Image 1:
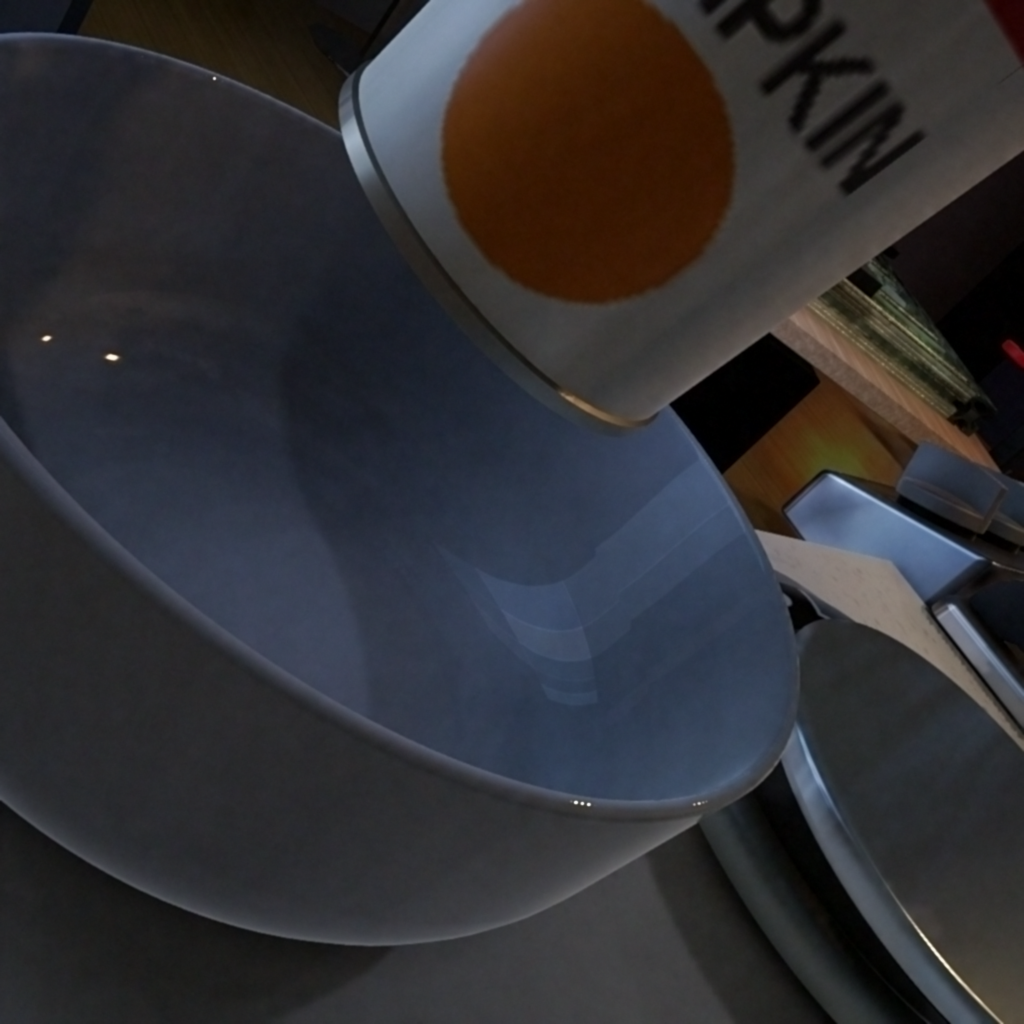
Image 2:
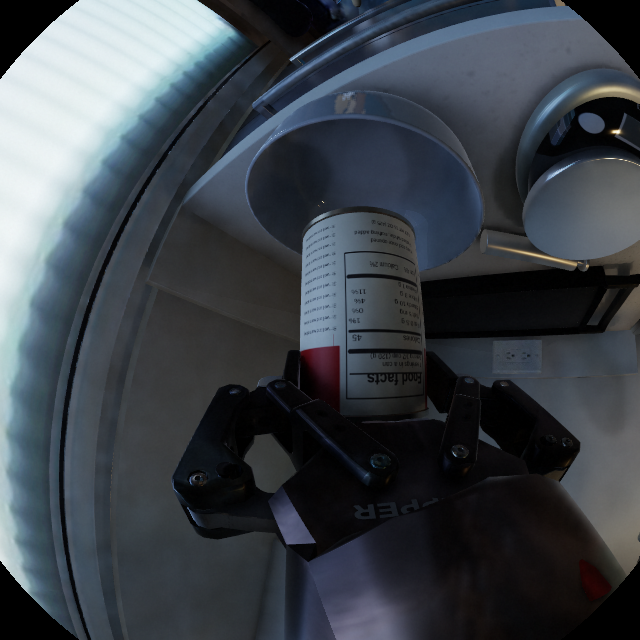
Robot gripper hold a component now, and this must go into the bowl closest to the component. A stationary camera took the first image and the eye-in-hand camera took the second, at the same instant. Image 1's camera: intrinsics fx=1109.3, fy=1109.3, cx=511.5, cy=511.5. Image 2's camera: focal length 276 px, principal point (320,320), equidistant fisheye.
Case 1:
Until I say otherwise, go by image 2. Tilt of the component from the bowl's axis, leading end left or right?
left

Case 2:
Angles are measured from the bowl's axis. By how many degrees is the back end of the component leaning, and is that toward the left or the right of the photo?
10°, toward the right.

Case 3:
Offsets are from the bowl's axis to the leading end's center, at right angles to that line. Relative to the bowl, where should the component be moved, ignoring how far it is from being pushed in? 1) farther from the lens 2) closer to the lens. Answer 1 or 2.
1

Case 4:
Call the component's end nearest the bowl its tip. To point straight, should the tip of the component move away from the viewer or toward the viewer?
away

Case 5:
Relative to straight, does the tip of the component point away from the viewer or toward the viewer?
toward
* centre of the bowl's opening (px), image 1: (423,373)
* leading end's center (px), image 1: (509,252)
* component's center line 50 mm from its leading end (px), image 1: (749,45)
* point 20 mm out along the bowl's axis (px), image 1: (491,287)
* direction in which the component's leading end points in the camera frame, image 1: [-0.73, 0.52, 0.45]
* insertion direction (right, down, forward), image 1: [-0.60, 0.66, 0.45]
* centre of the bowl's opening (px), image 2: (362,218)
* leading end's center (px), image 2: (358,239)
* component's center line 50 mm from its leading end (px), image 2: (361,311)
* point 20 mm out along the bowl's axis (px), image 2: (358,240)
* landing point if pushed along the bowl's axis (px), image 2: (362,212)
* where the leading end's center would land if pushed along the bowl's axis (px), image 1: (427,355)

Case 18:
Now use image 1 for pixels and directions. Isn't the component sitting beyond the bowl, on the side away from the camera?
Yes

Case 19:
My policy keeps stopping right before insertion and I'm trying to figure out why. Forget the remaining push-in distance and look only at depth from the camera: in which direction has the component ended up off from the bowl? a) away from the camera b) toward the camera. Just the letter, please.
a
